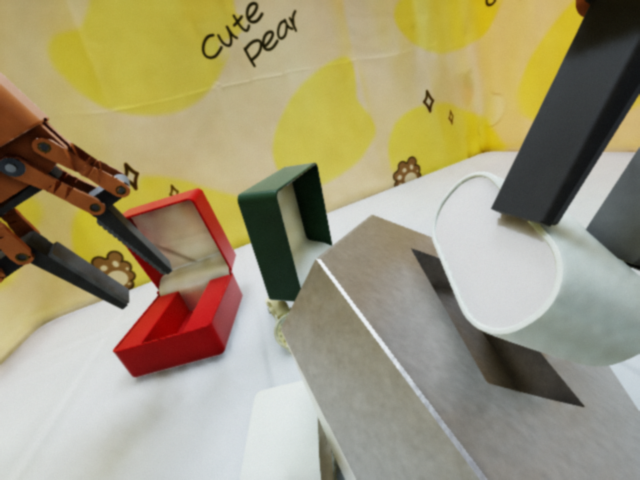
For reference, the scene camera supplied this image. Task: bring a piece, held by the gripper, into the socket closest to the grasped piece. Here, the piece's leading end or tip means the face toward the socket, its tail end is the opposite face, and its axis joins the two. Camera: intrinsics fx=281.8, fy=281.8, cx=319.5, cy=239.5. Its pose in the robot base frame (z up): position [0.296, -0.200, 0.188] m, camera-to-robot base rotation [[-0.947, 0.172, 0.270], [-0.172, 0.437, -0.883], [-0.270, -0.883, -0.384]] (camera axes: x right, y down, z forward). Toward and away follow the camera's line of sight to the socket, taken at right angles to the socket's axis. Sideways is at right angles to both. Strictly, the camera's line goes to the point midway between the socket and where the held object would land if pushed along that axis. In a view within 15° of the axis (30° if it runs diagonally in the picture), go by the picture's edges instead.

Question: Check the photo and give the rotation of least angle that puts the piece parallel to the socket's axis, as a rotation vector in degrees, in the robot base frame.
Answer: [7, 3, 5]
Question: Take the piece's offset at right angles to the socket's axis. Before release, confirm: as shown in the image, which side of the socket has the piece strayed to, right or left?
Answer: Left
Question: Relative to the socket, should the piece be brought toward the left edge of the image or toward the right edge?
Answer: It should be brought toward the right edge.
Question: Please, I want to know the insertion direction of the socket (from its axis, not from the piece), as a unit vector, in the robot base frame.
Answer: [0.63, 0.00, -0.78]
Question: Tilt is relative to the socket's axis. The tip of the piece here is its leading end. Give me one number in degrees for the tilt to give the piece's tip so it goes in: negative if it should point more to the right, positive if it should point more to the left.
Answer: -7°
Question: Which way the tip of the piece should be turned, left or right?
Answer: It should be turned to the right.
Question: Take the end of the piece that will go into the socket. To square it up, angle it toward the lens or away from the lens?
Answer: Toward the lens
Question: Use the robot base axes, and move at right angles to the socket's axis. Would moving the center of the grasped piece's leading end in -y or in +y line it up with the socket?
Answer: +y
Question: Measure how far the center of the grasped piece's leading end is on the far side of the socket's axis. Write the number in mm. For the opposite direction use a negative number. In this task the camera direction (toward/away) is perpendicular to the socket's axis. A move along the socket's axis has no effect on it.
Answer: 3.7
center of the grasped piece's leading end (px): (482, 287)
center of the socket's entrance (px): (478, 310)
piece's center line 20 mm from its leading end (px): (519, 257)
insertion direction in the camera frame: [-0.39, 0.79, 0.47]
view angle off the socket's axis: 68°
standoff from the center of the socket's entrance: 8.2 mm
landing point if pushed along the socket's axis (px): (470, 299)
